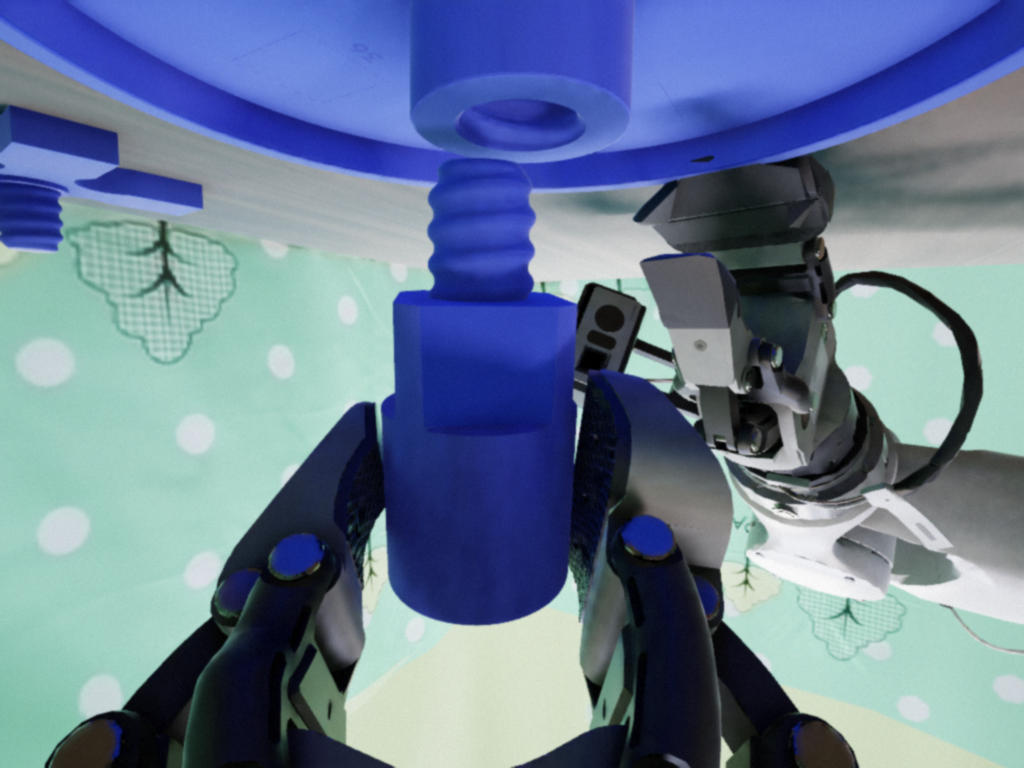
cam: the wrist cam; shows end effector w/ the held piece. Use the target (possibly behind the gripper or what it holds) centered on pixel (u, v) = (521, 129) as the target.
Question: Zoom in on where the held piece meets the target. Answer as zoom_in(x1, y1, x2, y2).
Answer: zoom_in(150, 10, 720, 580)
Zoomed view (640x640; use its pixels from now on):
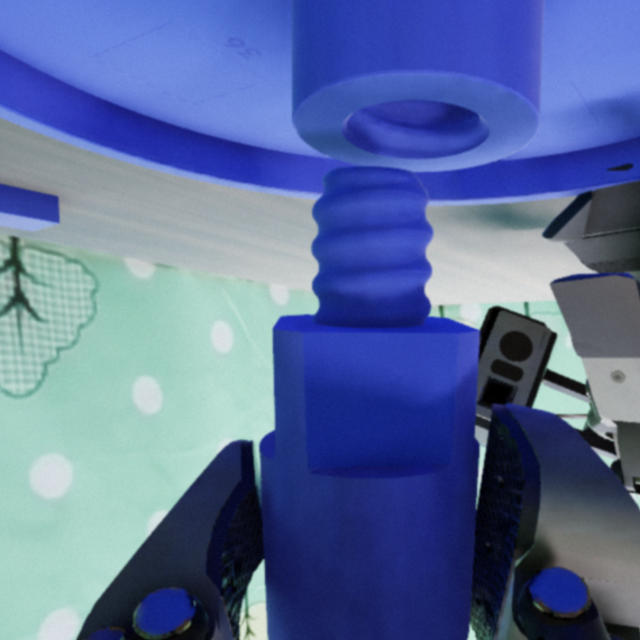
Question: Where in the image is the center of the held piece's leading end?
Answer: (372, 173)
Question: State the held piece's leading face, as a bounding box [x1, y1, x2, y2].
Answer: [322, 165, 421, 181]
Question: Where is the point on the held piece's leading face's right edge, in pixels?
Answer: (422, 175)
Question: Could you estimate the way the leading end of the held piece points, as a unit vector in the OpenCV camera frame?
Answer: [0.02, -0.97, -0.25]
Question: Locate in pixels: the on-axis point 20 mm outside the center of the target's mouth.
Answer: (414, 247)
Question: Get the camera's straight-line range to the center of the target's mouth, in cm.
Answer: 11.7 cm
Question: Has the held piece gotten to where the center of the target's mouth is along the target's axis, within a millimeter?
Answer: no
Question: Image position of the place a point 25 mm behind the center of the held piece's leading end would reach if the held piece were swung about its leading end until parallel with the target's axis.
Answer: (371, 316)
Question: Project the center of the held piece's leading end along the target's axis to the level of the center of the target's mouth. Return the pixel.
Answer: (373, 128)
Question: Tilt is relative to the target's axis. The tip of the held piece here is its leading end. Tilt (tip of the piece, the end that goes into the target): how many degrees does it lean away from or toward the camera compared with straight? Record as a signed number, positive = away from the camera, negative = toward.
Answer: -9.0°
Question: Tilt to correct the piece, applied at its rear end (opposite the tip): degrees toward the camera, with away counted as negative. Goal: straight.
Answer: 9.0°
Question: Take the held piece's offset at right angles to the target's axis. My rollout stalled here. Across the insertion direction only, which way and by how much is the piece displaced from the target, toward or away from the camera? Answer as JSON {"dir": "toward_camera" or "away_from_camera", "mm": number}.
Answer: {"dir": "toward_camera", "mm": 1.9}
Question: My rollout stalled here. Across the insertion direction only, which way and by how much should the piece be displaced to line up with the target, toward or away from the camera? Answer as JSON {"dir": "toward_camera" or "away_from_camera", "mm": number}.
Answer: {"dir": "away_from_camera", "mm": 1.9}
